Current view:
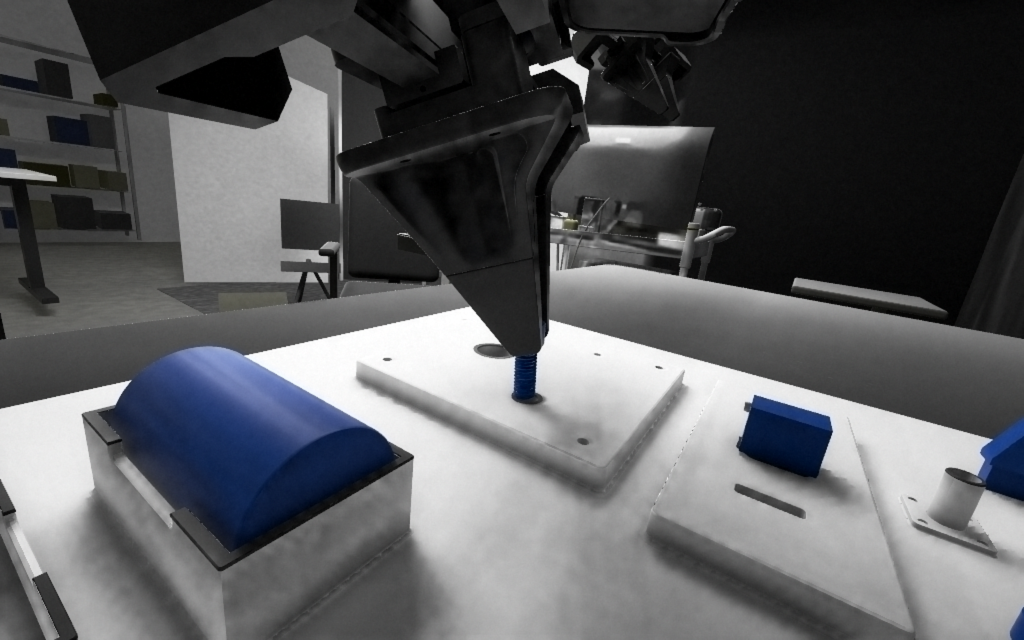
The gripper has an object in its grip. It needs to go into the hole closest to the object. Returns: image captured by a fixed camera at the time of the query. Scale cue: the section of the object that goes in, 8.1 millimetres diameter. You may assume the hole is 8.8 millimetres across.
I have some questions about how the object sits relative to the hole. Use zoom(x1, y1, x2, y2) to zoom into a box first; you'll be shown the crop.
zoom(480, 320, 580, 420)
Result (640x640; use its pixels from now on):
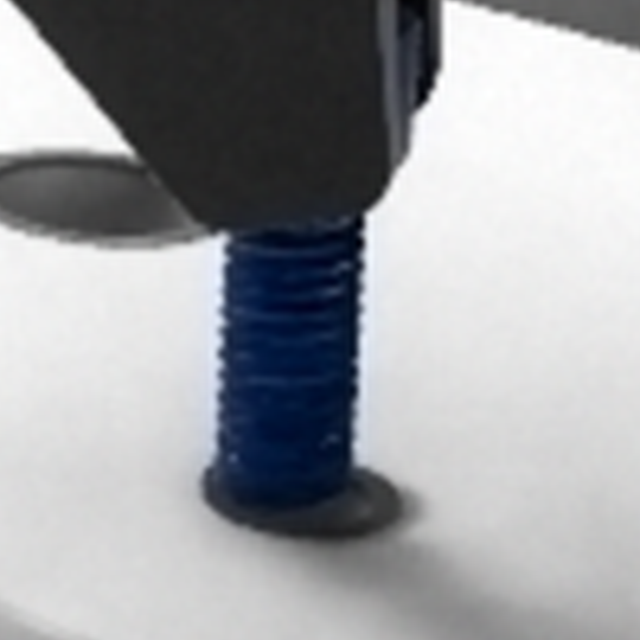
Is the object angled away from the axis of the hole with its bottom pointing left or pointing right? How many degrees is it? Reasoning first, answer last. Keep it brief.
Bottom at (283, 480)
10 mm back along its center line: (290, 320)
If it were straight, that would be at (304, 321)
The difference has a component of 13.8 px left
At about 17.55 px/mm, that's 13.8 / 17.55 = 0.8 mm
Its tail end leans asin(0.8 / 10) = 5° that way, so its bottom points right
So: 5 degrees right
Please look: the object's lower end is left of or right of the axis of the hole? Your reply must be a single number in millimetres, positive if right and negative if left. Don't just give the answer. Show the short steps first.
Bottom at (283, 480), hole at (299, 492)
Gap along the axis ≈ 0.9 mm
Pushed straight in, it lands at (281, 495)
Its miss has a component of 17.8 px left
Scale that way ≈ 17.2 px/mm
Offset = 17.8 / 17.2 = 1.0 mm
So: -1.0
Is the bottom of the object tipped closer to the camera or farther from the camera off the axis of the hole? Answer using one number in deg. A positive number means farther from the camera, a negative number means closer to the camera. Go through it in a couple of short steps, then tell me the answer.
Bottom at (283, 480)
10 mm back along its center line: (290, 320)
If it were straight, that would be at (304, 321)
The difference has a component of 0.6 px closer to the camera
At about 6.57 px/mm, that's 0.6 / 6.57 = 0.1 mm
Its tail end leans asin(0.1 / 10) = 1° that way, so its bottom points farther from the camera
So: 1
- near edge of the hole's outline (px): (295, 526)
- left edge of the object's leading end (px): (213, 475)
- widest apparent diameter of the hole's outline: 151 px
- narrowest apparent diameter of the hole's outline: 66 px
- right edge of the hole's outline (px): (375, 503)
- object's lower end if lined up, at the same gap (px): (301, 477)
